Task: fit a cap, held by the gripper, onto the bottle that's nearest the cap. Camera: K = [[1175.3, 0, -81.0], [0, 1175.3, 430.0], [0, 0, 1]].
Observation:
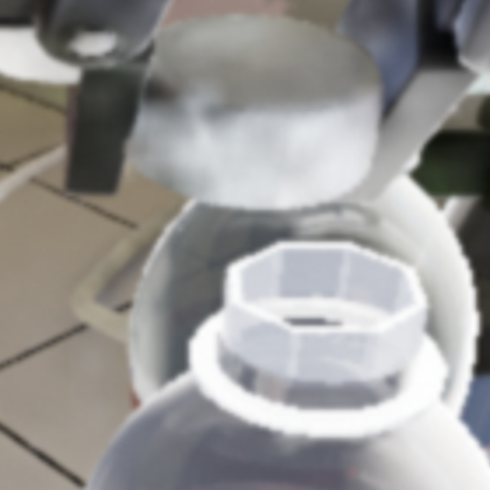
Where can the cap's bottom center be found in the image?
[242, 147]

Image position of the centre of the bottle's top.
[324, 284]

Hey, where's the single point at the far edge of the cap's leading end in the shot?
[252, 95]

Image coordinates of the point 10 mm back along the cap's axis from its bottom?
[257, 70]

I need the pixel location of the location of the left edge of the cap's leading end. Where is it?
[121, 132]

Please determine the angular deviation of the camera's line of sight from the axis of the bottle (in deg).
61

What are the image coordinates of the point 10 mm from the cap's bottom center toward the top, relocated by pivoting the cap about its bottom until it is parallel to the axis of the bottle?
[249, 67]

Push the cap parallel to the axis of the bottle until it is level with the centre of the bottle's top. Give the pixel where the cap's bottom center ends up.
[232, 257]

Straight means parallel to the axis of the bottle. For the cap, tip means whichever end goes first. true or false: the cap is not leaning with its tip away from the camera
false

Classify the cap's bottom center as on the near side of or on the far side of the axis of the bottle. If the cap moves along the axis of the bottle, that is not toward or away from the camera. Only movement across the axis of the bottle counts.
Far side

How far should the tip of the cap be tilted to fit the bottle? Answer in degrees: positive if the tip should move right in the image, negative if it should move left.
+5°

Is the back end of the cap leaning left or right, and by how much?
Right, 5°
